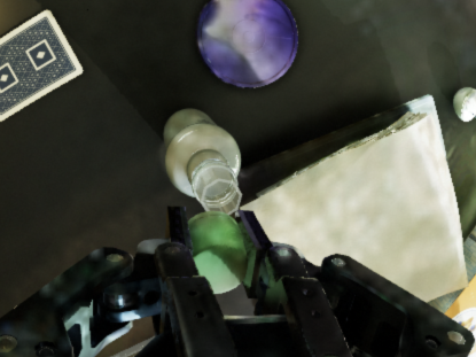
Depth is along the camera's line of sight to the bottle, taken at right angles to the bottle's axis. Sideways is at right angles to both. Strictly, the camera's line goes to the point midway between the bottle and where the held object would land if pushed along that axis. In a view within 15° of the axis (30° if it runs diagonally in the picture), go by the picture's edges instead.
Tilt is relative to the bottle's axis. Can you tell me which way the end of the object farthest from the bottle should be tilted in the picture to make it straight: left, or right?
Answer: Right

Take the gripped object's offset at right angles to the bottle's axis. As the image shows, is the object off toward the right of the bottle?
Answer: No

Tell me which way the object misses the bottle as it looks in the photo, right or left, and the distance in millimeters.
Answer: Left, 11 millimeters

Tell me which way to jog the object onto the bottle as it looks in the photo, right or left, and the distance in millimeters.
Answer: Right, 11 millimeters

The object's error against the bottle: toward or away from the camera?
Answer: Away

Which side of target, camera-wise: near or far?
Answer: Far.

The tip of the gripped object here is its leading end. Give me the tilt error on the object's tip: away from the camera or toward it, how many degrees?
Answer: Toward the camera, 10°

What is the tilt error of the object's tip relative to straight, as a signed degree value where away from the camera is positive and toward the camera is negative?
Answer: -10°

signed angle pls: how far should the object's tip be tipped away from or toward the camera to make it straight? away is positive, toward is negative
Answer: +10°
